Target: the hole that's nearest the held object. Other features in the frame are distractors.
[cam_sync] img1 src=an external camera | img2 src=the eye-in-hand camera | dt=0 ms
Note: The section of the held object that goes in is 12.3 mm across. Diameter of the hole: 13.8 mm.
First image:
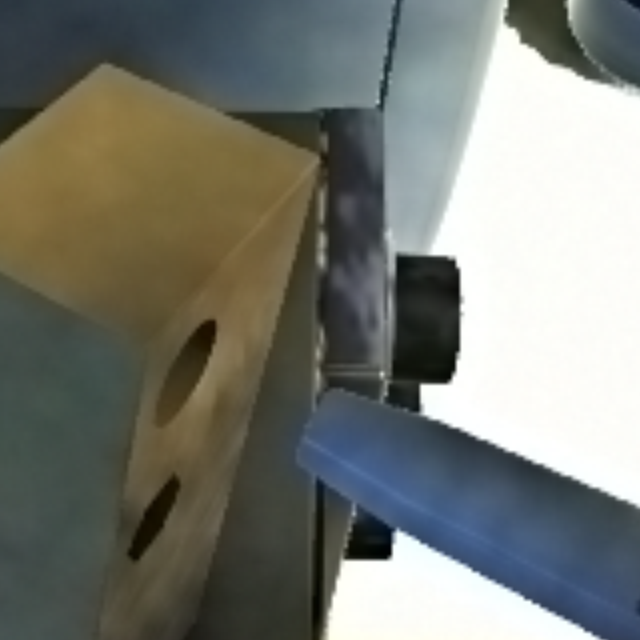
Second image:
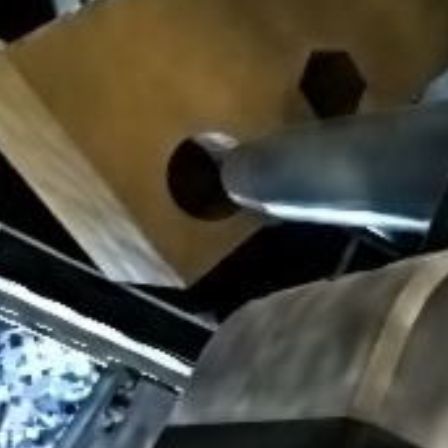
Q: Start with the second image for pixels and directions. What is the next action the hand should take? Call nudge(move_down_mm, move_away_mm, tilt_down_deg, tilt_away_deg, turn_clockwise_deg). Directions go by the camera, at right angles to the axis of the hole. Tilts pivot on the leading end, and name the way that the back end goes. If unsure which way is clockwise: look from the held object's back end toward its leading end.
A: nudge(-0.1, 1.6, -1, 2, 0)
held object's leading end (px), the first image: (314, 425)
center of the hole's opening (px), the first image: (186, 373)
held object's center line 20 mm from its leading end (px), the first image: (490, 510)
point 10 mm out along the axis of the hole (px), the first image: (264, 414)
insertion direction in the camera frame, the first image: [-0.83, -0.43, 0.34]
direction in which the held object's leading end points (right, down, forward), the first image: [-0.83, -0.41, 0.37]
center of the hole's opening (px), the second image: (212, 176)
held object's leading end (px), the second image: (252, 173)
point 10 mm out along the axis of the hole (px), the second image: (243, 173)
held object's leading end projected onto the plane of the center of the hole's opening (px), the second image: (202, 178)
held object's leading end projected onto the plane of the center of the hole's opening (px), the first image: (191, 361)

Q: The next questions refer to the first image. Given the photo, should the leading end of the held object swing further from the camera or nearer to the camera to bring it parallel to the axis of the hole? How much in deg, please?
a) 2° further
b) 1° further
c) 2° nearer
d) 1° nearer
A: c
